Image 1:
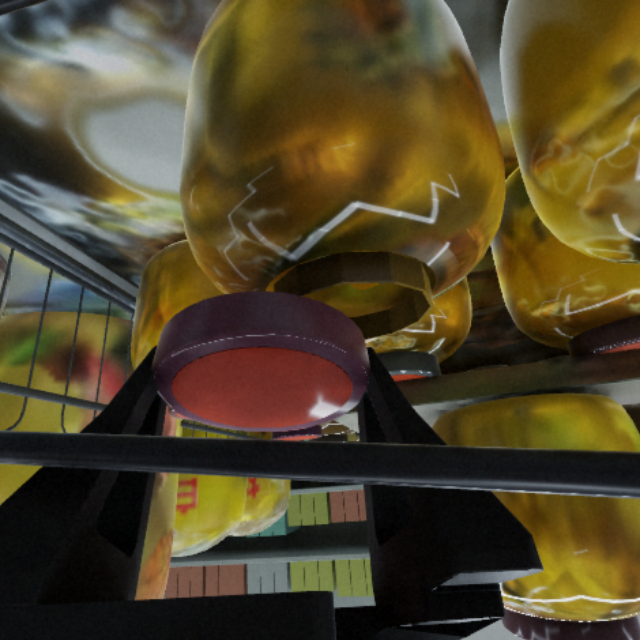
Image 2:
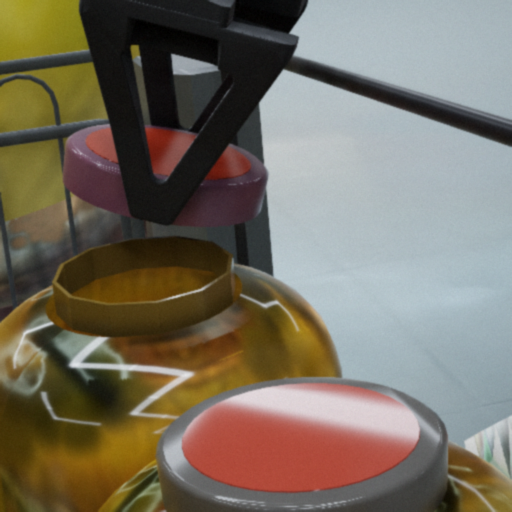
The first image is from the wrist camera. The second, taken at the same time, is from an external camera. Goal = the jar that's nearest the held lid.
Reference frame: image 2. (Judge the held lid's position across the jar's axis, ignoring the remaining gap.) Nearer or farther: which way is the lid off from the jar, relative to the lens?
Farther

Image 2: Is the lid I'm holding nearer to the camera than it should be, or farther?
It's farther than it should be.

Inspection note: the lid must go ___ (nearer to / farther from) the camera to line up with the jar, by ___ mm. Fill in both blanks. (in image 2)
Nearer to, 34 mm

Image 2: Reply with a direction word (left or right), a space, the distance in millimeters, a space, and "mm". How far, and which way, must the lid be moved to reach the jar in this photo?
left 10 mm

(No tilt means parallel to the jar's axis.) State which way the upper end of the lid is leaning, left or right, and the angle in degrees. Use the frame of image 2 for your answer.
Right, 14 degrees

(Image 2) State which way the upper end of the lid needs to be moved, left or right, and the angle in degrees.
Left, 14 degrees

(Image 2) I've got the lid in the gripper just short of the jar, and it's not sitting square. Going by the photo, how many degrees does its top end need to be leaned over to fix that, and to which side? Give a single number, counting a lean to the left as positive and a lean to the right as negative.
14°
